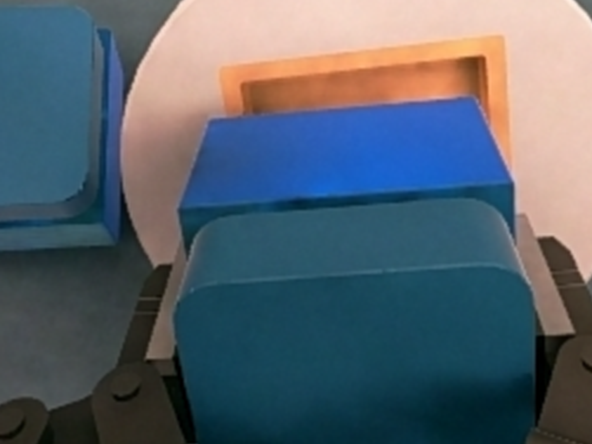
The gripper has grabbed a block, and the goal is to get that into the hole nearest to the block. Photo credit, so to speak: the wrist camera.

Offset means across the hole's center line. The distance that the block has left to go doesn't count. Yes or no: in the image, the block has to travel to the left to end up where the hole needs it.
No
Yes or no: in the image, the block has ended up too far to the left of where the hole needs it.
Yes
